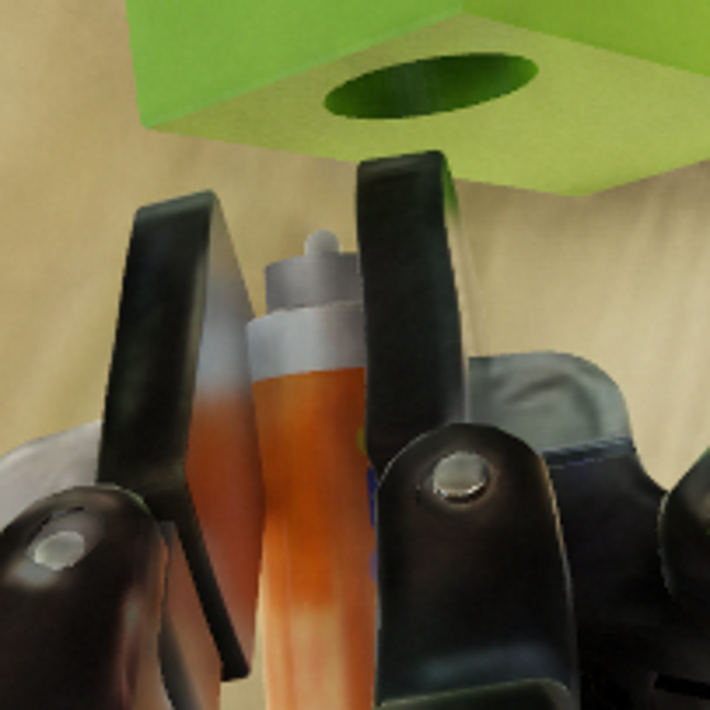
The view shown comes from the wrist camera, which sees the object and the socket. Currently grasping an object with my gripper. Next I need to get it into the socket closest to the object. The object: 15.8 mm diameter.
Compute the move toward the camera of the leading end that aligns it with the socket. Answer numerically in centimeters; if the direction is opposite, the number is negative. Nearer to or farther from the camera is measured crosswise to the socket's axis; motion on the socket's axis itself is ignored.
0.10
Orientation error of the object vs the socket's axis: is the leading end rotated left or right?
right
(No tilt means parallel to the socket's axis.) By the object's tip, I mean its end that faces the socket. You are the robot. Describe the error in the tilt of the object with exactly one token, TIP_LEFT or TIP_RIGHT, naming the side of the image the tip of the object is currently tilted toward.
TIP_RIGHT
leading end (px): [321, 229]
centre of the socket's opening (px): [430, 87]
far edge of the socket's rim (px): [432, 114]
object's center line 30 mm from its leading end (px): [350, 576]
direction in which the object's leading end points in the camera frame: [-0.08, -0.94, 0.32]
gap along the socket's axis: 1.11 cm
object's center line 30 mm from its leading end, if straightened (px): [373, 574]
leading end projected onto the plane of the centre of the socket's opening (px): [303, 110]
